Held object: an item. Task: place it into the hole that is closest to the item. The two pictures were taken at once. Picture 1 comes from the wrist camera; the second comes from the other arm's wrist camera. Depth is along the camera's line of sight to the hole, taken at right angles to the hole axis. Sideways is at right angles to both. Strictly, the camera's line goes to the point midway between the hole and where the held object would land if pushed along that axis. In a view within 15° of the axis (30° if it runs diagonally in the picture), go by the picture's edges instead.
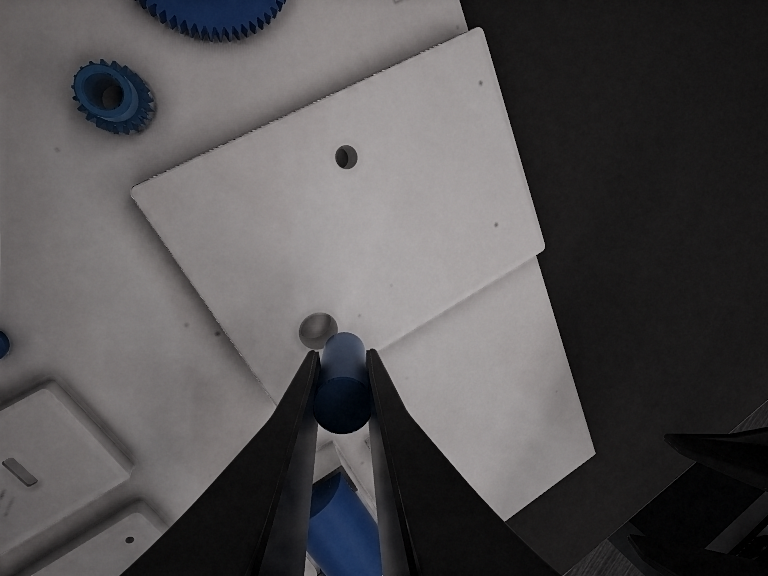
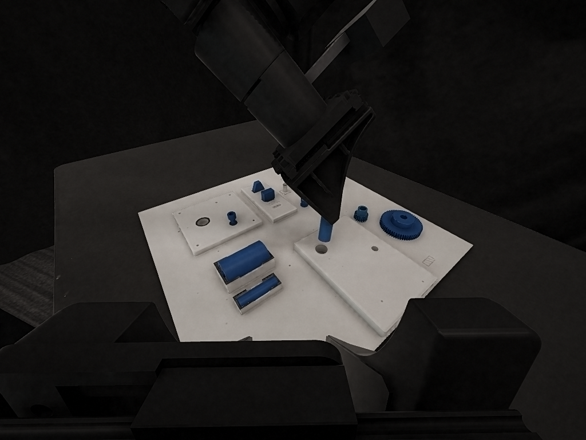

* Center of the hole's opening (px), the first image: [318, 331]
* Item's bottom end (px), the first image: [344, 352]
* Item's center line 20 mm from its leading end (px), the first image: [343, 369]
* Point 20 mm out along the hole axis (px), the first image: [328, 349]
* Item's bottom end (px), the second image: [324, 239]
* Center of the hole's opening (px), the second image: [321, 249]
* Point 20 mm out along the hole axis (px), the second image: [322, 238]
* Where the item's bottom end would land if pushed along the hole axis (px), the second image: [322, 251]
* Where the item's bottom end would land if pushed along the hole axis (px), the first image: [330, 330]
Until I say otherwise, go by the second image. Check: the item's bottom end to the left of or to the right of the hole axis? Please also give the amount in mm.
2 mm right
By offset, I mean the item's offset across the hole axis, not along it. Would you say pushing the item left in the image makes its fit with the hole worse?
No
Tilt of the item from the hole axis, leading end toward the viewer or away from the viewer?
Toward
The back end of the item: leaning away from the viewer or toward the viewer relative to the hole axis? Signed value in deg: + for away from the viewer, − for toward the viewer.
16
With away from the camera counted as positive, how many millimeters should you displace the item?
5 mm
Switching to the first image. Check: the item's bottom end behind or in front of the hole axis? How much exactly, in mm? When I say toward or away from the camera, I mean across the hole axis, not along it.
2 mm behind
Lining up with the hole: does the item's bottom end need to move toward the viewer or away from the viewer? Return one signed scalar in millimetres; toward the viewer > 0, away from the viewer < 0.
2
